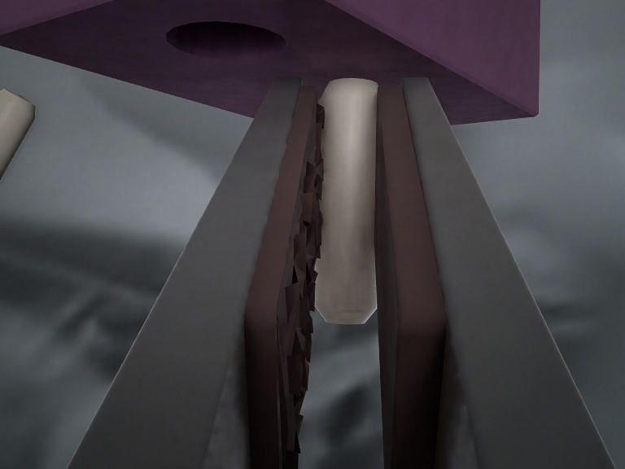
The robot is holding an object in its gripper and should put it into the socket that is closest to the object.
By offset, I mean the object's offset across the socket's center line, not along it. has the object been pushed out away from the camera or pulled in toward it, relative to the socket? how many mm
pushed out away from the camera, 10 mm

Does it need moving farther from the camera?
No.

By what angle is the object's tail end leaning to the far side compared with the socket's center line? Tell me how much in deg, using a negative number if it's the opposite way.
1
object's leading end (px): (353, 80)
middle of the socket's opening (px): (227, 42)
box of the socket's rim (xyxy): [165, 21, 288, 60]
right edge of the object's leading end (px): (381, 81)
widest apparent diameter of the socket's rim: 123 px
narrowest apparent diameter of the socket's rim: 38 px
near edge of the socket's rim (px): (221, 21)
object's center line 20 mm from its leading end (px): (348, 227)
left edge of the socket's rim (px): (165, 39)
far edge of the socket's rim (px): (231, 60)
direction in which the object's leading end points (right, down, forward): [0.03, -1.00, 0.03]
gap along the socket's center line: 0.001 m
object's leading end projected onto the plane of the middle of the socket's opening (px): (353, 70)
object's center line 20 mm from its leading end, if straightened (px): (348, 227)
